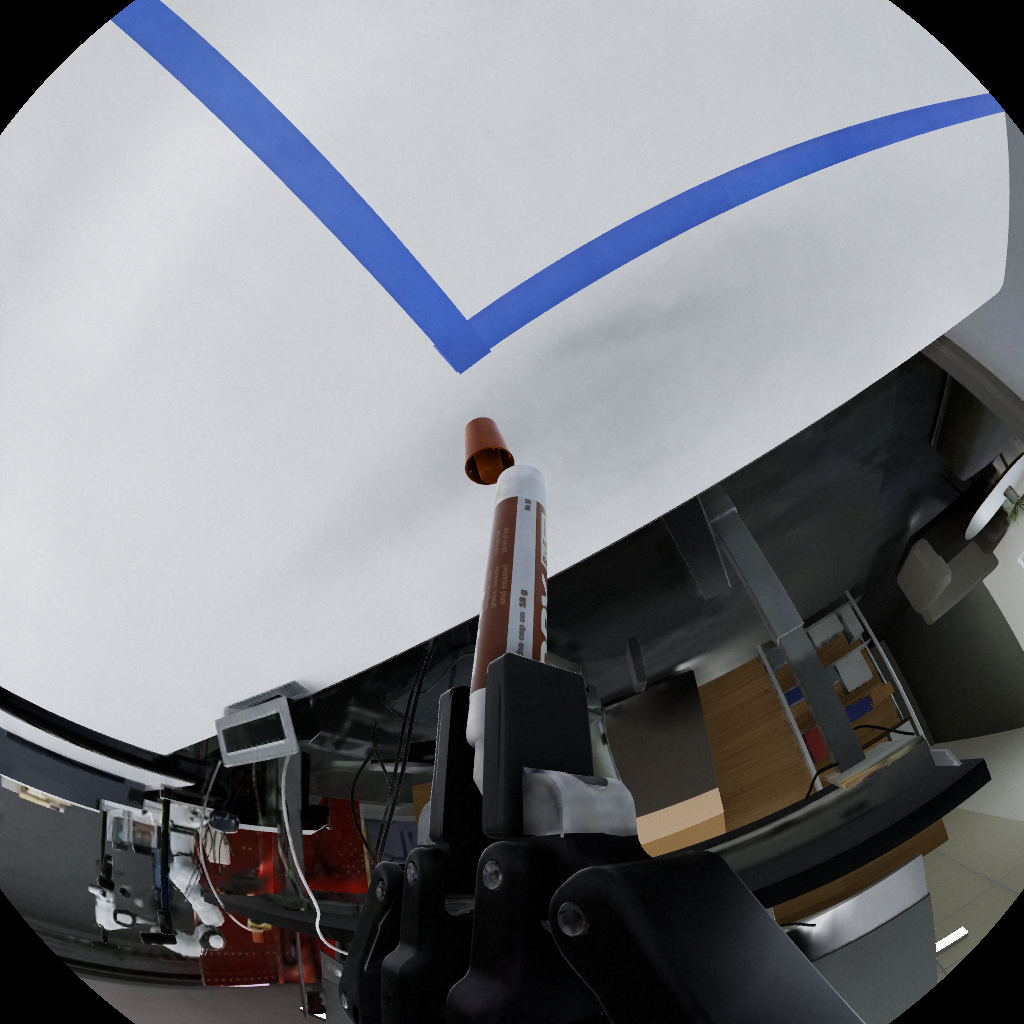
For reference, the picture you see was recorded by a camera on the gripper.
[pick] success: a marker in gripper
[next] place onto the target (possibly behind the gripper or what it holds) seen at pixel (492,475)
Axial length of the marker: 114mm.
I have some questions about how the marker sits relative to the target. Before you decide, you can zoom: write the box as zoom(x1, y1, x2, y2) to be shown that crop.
zoom(440, 410, 570, 540)
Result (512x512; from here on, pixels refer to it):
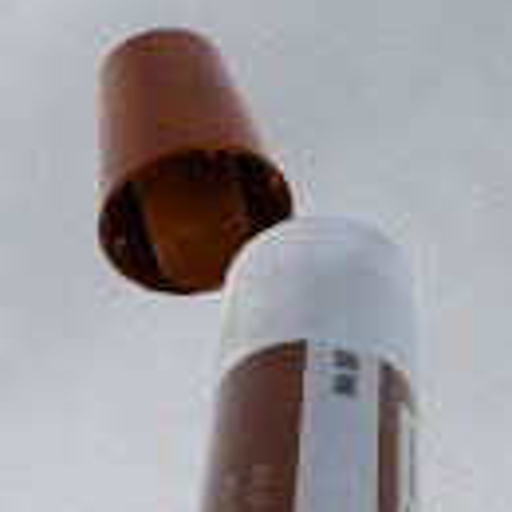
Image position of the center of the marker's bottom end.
(323, 295)
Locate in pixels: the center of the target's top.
(205, 258)
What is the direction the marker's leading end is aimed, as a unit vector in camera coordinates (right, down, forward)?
[0.06, -0.65, 0.76]
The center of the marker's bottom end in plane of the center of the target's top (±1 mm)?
no
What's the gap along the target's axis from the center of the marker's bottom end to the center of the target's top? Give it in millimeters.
9.2 mm
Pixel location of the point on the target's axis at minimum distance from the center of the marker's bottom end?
(222, 325)
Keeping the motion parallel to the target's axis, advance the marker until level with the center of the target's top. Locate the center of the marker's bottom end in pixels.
(302, 229)
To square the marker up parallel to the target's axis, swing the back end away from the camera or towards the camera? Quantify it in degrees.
9° away
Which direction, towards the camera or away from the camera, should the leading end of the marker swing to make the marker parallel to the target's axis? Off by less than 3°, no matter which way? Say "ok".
towards
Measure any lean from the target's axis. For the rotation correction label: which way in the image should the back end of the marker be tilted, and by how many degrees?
Right, 13°
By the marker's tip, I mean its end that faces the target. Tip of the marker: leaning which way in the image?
Right
